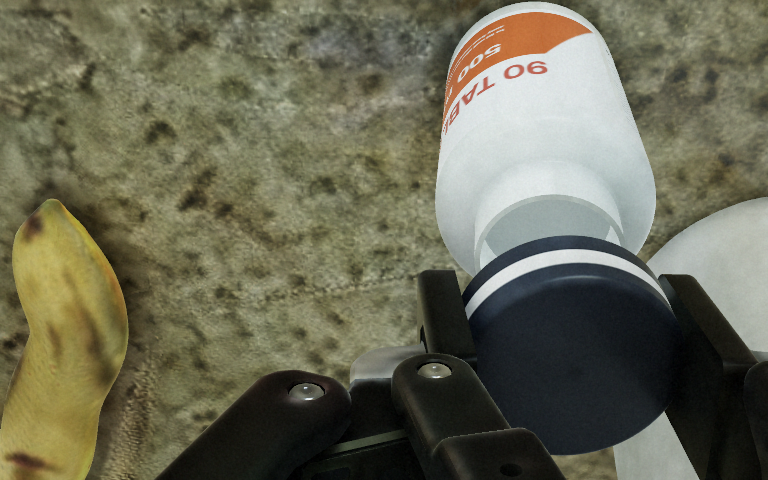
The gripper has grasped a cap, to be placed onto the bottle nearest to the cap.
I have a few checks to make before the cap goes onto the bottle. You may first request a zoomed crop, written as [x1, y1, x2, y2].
[390, 80, 720, 410]
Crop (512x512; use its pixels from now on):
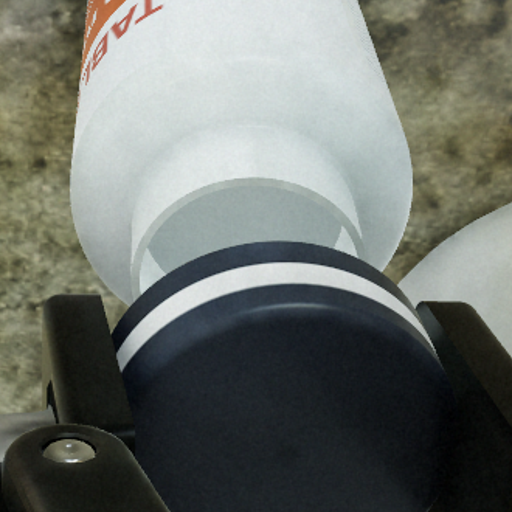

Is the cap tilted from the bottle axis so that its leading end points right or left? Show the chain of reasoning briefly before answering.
Leading end at (261, 381)
10 mm back along its center line: (276, 432)
If it were straight, that would be at (267, 433)
The difference has a component of 8.3 px right
At about 8.88 px/mm, that's 8.3 / 8.88 = 0.9 mm
Its rear end leans asin(0.9 / 10) = 5° that way, so its leading end points left
Answer: Left

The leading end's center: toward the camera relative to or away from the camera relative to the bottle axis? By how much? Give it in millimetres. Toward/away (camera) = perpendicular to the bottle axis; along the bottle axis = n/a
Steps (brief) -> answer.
Leading end at (261, 381), bottle at (248, 280)
Gap along the axis ≈ 22.9 mm
Pushed straight on, it lands at (249, 279)
Its miss has a component of 0.4 px toward the camera
Scale that way ≈ 6.25 px/mm
Offset = 0.4 / 6.25 = 0.1 mm
Answer: Toward, 0.1 mm

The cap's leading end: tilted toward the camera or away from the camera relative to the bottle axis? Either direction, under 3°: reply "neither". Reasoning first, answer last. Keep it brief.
If it were straight, the cap would be seen about 37° from end-on
It's seen about 37° from end-on
Its rear end leans 37 - 37 = 0°
Answer: neither

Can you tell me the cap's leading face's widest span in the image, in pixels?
334 px

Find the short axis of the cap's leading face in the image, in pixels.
266 px

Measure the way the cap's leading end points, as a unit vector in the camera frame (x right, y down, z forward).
[0.00, -0.50, 0.87]

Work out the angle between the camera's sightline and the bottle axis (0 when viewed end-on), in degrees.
33°

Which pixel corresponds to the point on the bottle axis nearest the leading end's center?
(260, 381)
